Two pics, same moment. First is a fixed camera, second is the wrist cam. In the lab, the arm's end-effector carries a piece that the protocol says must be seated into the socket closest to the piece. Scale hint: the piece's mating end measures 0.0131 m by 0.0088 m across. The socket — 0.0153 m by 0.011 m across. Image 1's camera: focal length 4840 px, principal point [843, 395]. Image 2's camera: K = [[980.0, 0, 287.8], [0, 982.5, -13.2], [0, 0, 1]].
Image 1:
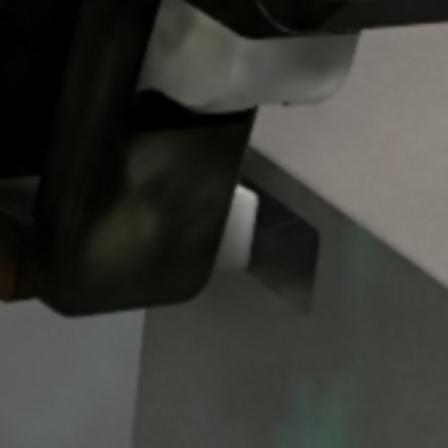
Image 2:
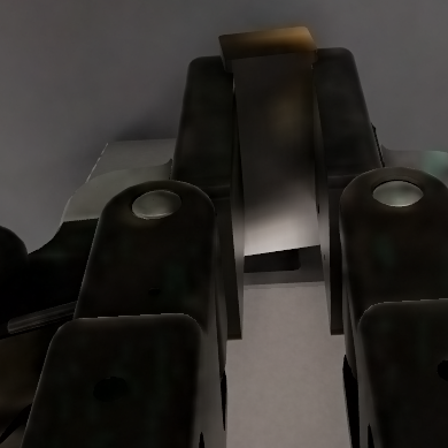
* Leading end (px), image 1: [212, 214]
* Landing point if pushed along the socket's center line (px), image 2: [278, 262]
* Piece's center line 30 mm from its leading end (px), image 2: [268, 54]
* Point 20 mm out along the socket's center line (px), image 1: [120, 293]
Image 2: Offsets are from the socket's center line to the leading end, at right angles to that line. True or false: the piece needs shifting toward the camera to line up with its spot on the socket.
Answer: False
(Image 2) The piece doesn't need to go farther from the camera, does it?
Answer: Yes, it does.
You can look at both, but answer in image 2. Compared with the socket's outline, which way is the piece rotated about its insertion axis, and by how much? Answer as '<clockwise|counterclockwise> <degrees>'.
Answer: counterclockwise 10
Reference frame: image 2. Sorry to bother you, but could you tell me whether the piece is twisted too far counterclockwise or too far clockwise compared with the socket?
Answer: Counterclockwise
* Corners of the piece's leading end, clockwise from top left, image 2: [230, 223], [313, 212], [324, 244], [238, 256]
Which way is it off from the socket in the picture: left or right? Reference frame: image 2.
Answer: Right
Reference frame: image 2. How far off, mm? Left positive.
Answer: -4 mm
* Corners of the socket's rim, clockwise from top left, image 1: [229, 164], [321, 231], [309, 319], [219, 251]
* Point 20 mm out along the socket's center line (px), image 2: [244, 133]
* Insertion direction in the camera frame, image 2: [0.05, 0.99, 0.16]
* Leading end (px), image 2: [276, 233]
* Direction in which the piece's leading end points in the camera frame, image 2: [0.04, 0.94, 0.35]
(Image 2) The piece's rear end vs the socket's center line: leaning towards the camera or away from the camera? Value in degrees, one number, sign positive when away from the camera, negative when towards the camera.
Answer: -11
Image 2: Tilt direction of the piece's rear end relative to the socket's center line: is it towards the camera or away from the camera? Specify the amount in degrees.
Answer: Towards, 11°
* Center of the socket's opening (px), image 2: [251, 257]
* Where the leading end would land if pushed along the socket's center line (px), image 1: [246, 202]
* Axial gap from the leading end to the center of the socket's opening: 5 mm
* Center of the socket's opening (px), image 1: [269, 241]
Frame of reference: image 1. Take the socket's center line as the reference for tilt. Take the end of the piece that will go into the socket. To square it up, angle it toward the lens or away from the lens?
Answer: Toward the lens
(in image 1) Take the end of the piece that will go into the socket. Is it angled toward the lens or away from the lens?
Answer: Away from the lens
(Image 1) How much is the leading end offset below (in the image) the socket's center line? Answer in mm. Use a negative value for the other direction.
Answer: -5
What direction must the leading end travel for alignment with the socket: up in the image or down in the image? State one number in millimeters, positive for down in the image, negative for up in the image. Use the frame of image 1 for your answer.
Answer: +5
